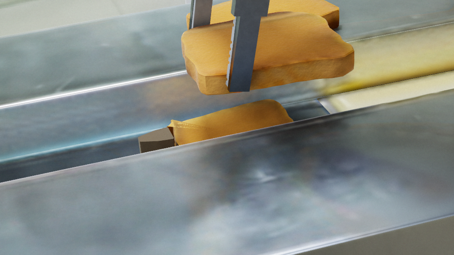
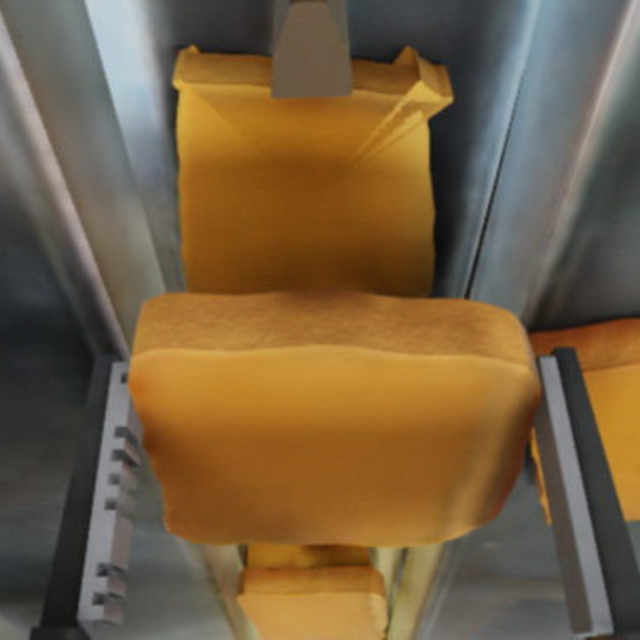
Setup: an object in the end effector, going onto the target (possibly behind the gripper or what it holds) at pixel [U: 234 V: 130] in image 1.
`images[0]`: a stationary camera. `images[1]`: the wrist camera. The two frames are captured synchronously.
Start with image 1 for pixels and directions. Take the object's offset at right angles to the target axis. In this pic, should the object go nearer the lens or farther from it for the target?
Nearer

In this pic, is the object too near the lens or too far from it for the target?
Too far

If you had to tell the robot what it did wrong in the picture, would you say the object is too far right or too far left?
I'd say it's too far right.

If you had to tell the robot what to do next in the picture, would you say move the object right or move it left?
I'd say move it left.
